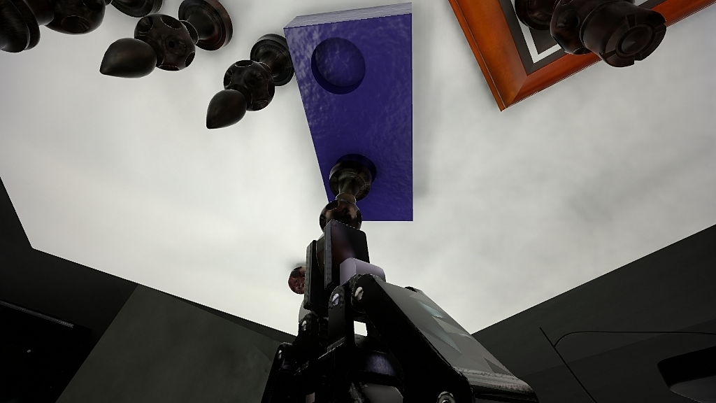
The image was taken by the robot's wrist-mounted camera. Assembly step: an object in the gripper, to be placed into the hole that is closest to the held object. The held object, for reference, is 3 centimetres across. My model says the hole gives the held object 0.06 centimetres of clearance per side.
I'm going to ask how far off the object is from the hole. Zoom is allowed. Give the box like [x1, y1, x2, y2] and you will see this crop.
[290, 140, 400, 250]
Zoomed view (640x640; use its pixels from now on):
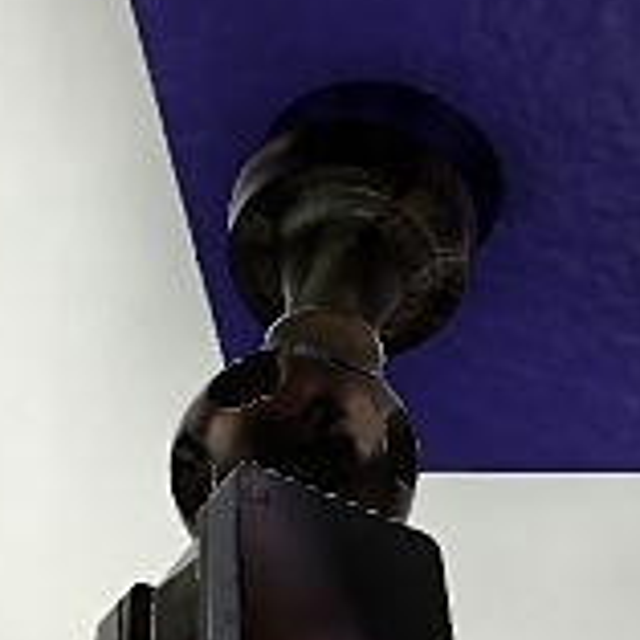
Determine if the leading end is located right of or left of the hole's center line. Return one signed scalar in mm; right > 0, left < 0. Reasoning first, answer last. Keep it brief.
Leading end at (354, 221), hole at (378, 185)
Gap along the axis ≈ 8.1 mm
Pushed straight in, it lands at (363, 181)
Its miss has a component of 15.6 px left
Scale that way ≈ 8.02 px/mm
Offset = 15.6 / 8.02 = 1.9 mm
Answer: -1.9
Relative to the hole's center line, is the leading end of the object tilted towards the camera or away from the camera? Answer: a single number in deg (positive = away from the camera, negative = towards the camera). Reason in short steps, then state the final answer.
If it were straight, the object would be seen about 40° from end-on
It's seen about 35° from end-on
Its tail end leans 40 - 35 = 5° towards the camera, so its leading end points away from the camera
Answer: 5
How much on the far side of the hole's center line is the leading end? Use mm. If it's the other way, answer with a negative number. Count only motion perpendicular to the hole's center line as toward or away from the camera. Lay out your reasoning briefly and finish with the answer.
Leading end at (354, 221), hole at (378, 185)
Gap along the axis ≈ 8.1 mm
Pushed straight in, it lands at (363, 181)
Its miss has a component of 0.7 px towards the camera
Scale that way ≈ 6.31 px/mm
Offset = 0.7 / 6.31 = 0.1 mm
Answer: -0.1
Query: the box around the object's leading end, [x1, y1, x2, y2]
[232, 115, 477, 319]
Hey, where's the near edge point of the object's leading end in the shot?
(376, 117)
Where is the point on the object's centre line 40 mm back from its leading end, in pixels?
(311, 438)
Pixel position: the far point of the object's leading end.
(334, 316)
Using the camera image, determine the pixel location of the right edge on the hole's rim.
(500, 211)
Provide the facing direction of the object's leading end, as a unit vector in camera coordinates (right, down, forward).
[0.09, -0.62, 0.78]
